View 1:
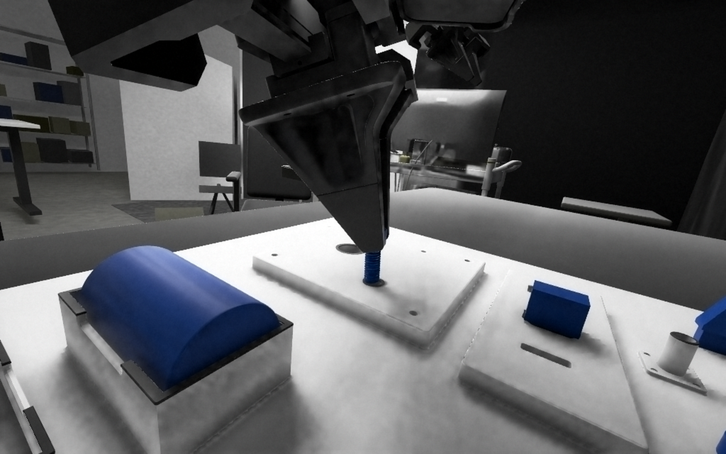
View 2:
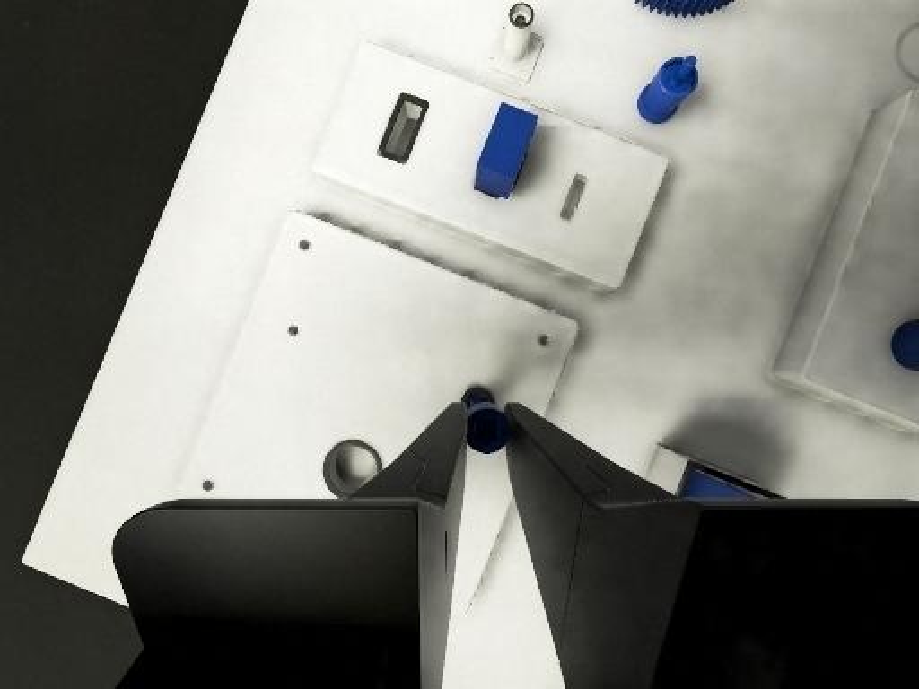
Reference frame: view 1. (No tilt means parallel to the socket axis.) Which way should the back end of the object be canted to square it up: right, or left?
It should be canted right.
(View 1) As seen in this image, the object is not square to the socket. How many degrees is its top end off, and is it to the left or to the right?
5 degrees, to the left
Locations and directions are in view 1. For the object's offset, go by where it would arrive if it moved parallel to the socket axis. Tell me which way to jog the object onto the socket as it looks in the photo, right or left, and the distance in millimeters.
Right, 1.0 millimeters
